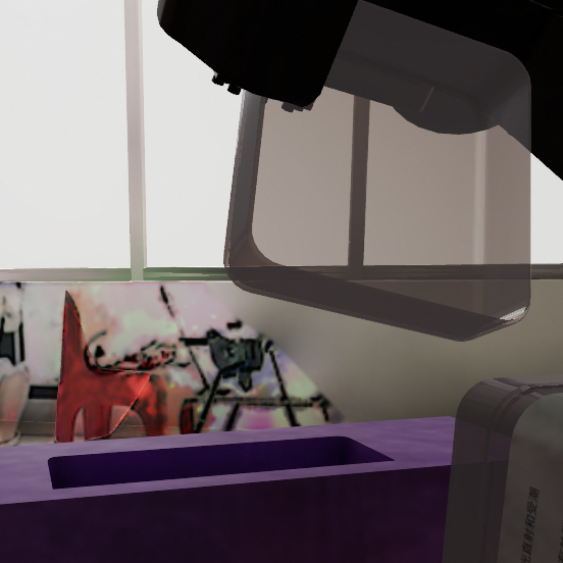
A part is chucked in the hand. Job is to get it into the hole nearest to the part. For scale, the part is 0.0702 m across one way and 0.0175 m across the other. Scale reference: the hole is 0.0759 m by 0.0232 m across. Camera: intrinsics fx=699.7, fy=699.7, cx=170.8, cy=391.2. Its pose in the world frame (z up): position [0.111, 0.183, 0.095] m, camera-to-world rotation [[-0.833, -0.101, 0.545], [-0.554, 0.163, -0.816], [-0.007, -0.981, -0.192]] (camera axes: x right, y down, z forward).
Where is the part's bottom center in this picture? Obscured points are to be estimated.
[373, 309]
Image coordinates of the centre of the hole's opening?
[217, 458]
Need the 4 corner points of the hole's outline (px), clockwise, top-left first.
[44, 457], [345, 435], [395, 460], [52, 489]
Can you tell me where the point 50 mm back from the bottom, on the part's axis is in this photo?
[385, 118]
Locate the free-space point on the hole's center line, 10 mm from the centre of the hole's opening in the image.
[218, 415]
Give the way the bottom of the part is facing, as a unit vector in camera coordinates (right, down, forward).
[-0.13, 0.96, -0.25]
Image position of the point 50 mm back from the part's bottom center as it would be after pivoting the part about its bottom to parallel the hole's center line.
[385, 73]
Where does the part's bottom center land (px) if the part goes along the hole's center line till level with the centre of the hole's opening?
[366, 450]
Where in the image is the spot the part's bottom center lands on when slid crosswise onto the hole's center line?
[218, 313]
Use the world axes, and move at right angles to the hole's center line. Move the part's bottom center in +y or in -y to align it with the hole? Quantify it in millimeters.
+y, 25 mm
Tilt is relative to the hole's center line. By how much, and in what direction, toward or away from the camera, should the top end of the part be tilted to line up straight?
26° toward the camera
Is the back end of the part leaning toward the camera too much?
No
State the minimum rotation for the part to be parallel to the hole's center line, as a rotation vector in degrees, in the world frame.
[-25, -7, 0]
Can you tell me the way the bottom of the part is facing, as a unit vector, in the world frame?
[-0.12, 0.43, -0.90]
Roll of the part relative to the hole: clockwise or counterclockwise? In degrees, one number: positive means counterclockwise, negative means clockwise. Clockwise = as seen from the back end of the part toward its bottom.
0
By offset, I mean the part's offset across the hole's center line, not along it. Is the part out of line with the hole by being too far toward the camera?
No
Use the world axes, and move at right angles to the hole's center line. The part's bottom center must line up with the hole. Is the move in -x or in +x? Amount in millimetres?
+x, 26 mm
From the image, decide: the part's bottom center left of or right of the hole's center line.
right
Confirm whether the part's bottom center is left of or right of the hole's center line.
right
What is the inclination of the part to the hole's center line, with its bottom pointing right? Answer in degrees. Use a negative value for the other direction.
-3
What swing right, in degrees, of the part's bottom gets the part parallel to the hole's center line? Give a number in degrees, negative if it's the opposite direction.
3
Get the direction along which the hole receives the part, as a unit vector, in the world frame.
[0.00, 0.00, -1.00]
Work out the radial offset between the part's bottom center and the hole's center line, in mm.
36 mm
